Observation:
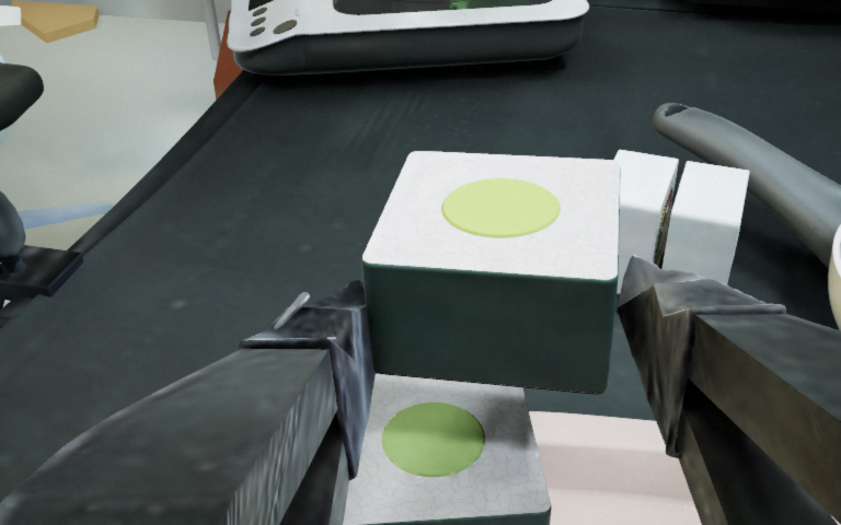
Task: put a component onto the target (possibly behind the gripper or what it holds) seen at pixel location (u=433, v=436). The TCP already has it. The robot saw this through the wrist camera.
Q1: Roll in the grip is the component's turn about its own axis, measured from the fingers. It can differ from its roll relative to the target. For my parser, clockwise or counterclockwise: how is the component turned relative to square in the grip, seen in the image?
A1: clockwise
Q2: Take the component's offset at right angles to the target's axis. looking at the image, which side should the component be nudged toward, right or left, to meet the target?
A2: left
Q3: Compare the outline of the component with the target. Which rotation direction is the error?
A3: Clockwise
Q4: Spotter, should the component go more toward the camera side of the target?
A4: Yes
